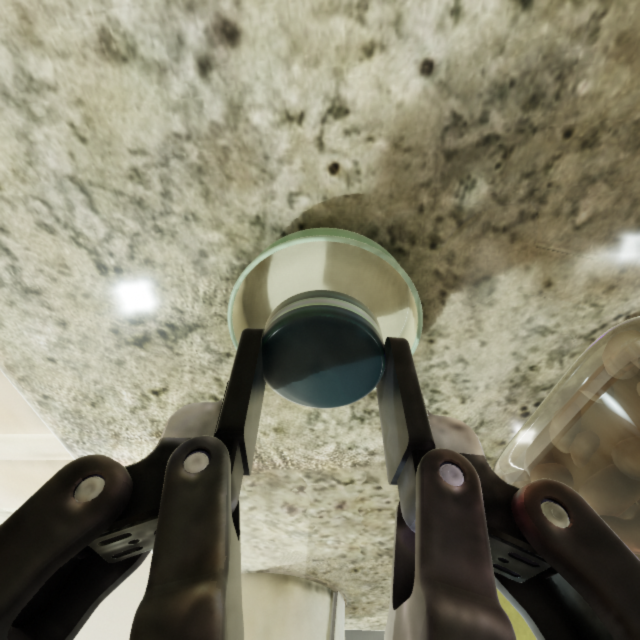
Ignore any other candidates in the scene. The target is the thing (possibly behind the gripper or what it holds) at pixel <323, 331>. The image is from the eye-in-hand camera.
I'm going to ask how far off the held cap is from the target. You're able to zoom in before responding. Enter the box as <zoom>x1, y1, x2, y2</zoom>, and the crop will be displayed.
<zoom>170, 130, 480, 440</zoom>
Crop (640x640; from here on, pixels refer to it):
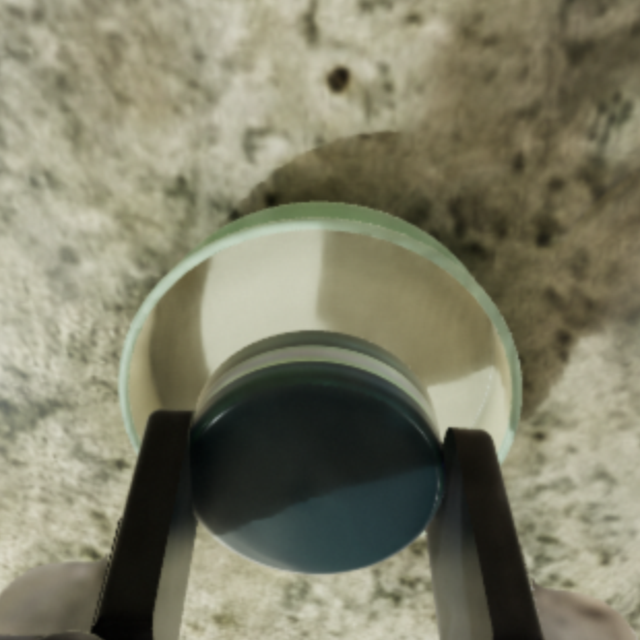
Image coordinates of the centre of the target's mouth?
x=317, y=416
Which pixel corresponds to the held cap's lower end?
x=315, y=434
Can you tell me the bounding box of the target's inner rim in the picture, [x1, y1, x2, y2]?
[129, 231, 513, 551]
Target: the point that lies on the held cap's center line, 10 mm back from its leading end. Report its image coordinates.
x=313, y=474
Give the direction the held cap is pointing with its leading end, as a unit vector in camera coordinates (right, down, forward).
[0.04, -0.56, 0.83]
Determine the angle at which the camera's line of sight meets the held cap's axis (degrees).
38
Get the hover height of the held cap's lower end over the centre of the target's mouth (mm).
10.5
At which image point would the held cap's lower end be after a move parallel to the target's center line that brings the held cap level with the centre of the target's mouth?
x=317, y=400
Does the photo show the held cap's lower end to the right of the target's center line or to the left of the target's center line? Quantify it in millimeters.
0.3 mm left
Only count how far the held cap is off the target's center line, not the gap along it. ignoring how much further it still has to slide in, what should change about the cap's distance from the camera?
make it farther
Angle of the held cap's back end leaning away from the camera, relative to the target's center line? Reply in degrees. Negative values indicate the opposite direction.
+1
